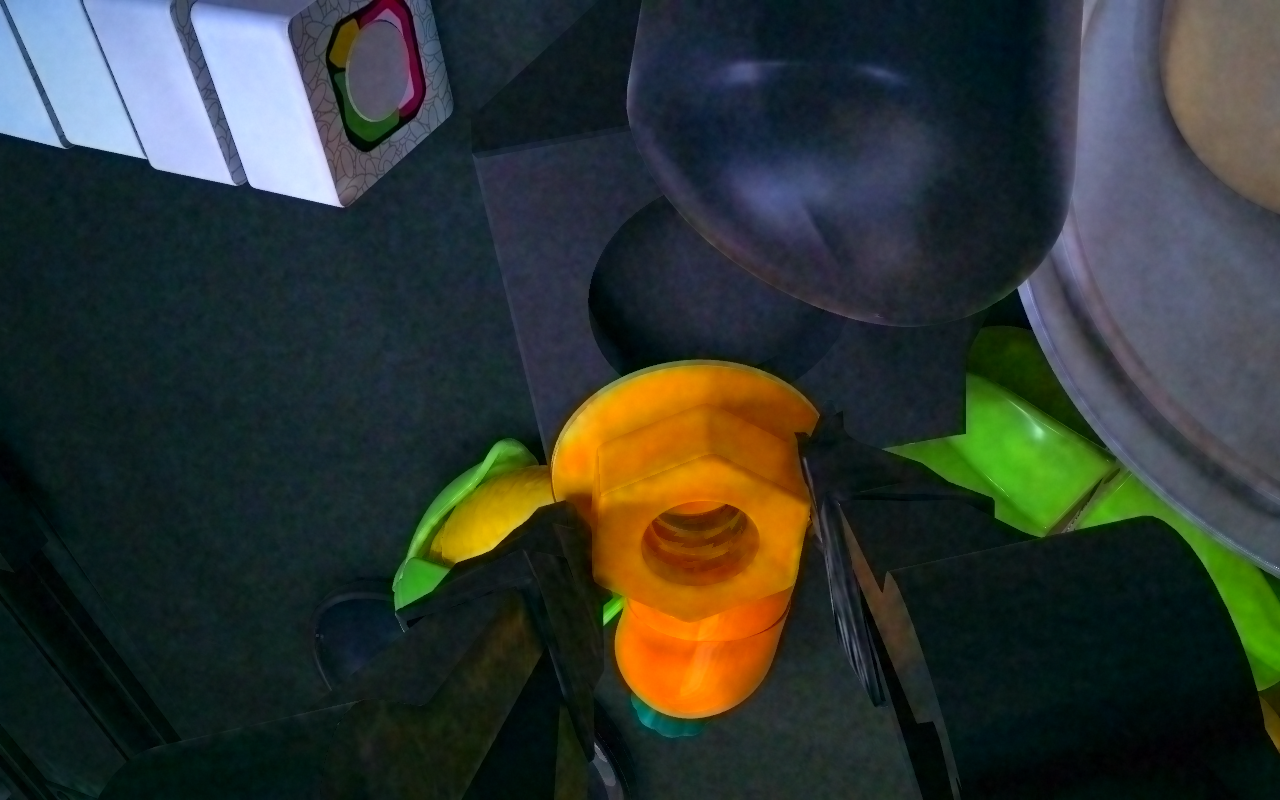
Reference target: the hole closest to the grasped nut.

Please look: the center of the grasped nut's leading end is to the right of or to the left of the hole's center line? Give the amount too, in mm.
left, 9.3 mm
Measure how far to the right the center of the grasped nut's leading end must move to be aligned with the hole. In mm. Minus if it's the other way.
9.3
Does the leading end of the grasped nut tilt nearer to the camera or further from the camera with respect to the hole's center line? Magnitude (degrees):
nearer, 1°
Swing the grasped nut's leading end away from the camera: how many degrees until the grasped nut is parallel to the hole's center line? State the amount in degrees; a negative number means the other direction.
1
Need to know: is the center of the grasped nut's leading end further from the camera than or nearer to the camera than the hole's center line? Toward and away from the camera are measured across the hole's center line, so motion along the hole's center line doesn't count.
further
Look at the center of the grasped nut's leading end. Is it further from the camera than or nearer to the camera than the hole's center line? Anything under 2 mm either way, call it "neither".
further
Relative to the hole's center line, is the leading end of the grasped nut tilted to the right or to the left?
right
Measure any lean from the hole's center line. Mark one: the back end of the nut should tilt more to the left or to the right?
right
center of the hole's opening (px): [722, 298]
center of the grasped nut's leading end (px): [692, 472]
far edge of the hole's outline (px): [746, 401]
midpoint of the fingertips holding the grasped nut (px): [700, 507]
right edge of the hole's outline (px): [854, 264]
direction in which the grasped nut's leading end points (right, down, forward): [-0.05, -0.63, 0.78]
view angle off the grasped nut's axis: 42°
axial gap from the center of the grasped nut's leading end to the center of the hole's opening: 27.3 mm
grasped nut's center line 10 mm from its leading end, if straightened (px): [704, 527]
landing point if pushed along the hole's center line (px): [664, 345]
